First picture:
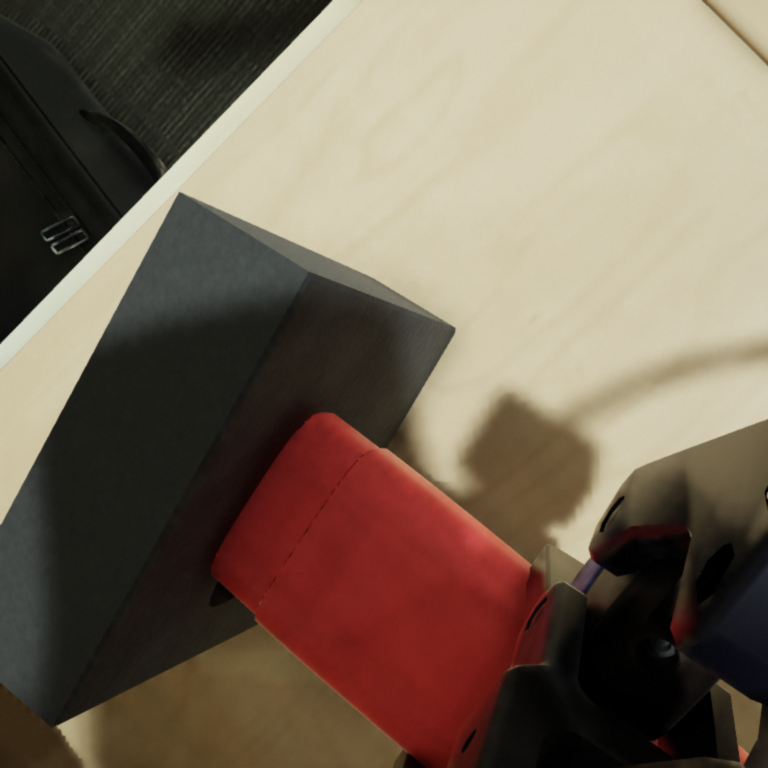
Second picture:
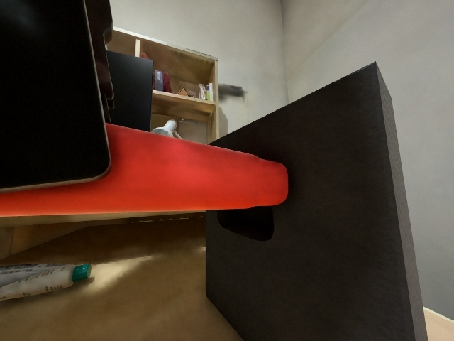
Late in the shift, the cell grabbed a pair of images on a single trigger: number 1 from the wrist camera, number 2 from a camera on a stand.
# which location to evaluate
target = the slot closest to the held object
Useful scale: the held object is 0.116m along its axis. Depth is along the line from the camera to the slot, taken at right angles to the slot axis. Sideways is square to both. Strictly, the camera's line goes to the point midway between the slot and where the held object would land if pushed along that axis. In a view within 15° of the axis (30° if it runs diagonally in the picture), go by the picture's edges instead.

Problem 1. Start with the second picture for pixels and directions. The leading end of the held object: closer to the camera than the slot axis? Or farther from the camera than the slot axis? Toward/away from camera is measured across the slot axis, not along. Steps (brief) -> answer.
The second picture: leading end at (250,184), slot at (239,214)
The first picture: leading end at (272,492), slot at (267,524)
Let g be the gap along the axis, d the offset away from the second picture's camera, and s the offset downward in the second picture
s ≈ -14.1 mm
In the second picture it looks -7.5 mm out along the axis: 0.76 g + 0.64 d + 0.07 s = -7.5
In the first picture it looks -5.6 mm across the axis (down is positive): 0.9 d - 0.44 s = -5.6
Solving: g = 2.5 mm, d = -13.1 mm
Final answer: Closer
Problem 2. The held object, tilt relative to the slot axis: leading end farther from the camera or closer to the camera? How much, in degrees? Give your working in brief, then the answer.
If it were straight, the held object would be seen about 45° from end-on
It's seen about 48° from end-on
Its tail end leans 48 - 45 = 3° farther from the camera, so its leading end points closer to the camera
Final answer: Closer, 3°
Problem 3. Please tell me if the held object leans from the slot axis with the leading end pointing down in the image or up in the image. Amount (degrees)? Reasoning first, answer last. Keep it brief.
Leading end at (250,184)
30 mm back along its center line: (187,179)
If it were straight, that would be at (188,184)
The difference has a component of 5.8 px up in the image
At about 2.81 px/mm, that's 5.8 / 2.81 = 2.1 mm
Its tail end leans asin(2.1 / 30) = 4° that way, so its leading end points down in the image
Final answer: Down, 4°
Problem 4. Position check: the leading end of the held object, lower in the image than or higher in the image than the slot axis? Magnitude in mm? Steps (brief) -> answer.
Leading end at (250,184), slot at (239,214)
Gap along the axis ≈ 2.6 mm
Pushed straight in, it lands at (254,184)
Its miss has a component of 28.7 px up in the image
Scale that way ≈ 2.04 px/mm
Offset = 28.7 / 2.04 = 14.1 mm
Final answer: Higher, 14.1 mm
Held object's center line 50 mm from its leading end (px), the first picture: (466,656)
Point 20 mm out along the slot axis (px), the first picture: (339,576)
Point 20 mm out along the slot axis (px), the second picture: (205,219)
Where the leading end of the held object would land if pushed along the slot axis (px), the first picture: (262,485)
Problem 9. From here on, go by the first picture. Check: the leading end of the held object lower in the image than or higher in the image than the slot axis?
Higher
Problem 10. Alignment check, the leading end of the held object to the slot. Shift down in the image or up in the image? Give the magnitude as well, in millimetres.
Down, 5.9 mm
